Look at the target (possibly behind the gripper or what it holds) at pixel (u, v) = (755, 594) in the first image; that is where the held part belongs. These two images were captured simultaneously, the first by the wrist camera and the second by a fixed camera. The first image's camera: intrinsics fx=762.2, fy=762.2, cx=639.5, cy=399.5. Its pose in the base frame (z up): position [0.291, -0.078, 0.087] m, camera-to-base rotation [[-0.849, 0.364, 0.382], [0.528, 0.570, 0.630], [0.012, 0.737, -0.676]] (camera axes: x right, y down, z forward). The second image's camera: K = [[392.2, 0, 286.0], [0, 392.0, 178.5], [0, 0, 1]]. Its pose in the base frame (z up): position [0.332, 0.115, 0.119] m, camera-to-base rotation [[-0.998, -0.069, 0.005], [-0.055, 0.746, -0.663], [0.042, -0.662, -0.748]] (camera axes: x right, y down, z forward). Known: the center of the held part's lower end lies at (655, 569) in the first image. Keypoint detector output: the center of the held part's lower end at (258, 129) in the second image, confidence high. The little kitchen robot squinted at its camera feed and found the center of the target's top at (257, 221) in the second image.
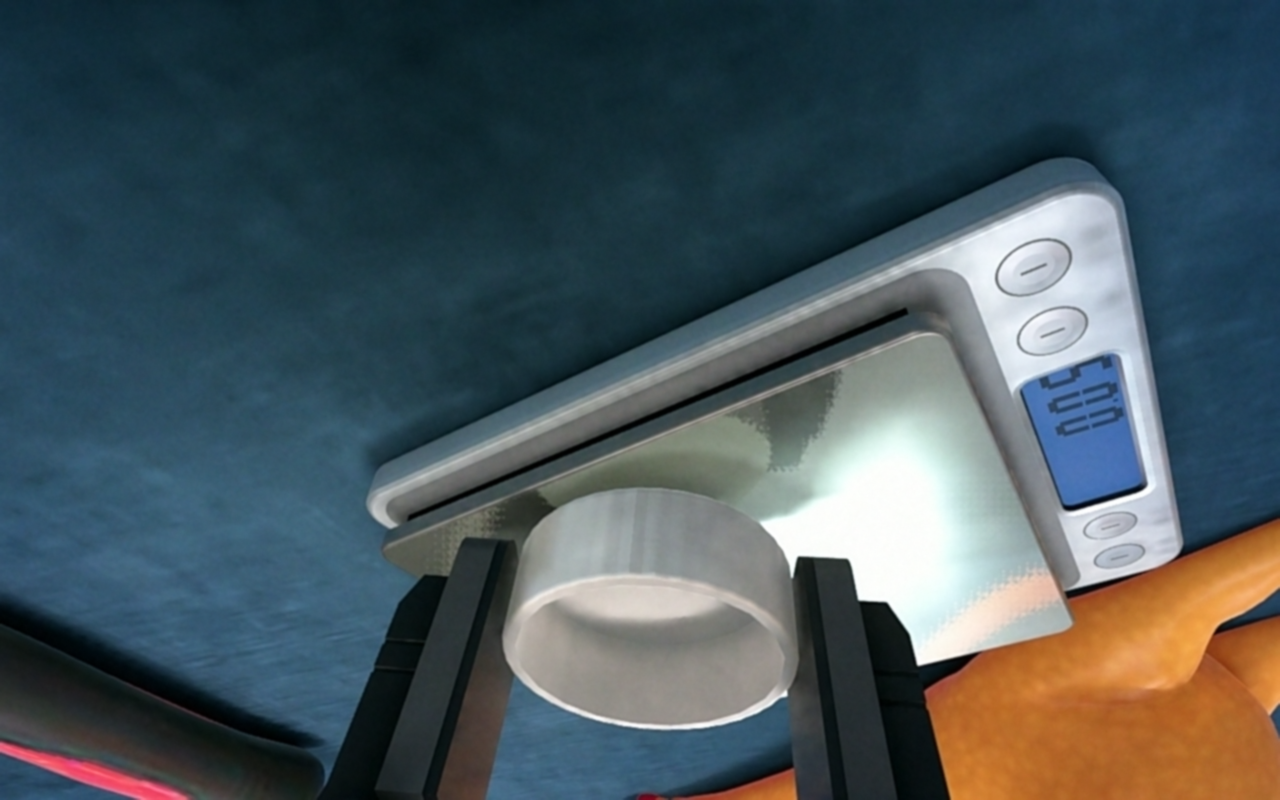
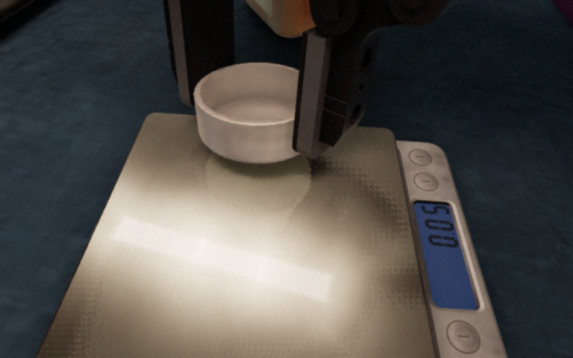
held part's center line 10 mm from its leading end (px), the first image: (651, 627)
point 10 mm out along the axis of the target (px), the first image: (761, 645)
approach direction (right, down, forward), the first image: [-0.01, -0.74, 0.68]
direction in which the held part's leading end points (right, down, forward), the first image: [0.07, -0.67, 0.74]
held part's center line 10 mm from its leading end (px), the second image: (257, 104)
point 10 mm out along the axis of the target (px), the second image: (256, 201)
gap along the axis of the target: 9.4 mm
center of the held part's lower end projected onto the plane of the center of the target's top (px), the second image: (258, 149)
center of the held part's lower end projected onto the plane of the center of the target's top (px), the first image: (653, 517)

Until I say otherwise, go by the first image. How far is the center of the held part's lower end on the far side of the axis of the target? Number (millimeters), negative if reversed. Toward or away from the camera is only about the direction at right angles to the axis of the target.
-27.6

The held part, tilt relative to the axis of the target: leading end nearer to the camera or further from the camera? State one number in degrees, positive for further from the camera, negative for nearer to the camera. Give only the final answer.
6

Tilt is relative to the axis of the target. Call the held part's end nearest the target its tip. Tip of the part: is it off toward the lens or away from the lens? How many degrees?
Away from the lens, 6°

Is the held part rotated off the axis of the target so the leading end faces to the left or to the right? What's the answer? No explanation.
right

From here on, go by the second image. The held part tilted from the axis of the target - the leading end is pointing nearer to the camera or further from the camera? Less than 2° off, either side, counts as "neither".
nearer

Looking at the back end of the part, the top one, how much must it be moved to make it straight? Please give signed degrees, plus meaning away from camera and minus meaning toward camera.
-7°

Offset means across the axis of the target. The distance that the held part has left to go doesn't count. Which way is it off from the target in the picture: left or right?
Right

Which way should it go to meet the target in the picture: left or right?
Left

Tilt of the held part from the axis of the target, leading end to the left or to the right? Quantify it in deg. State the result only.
0°
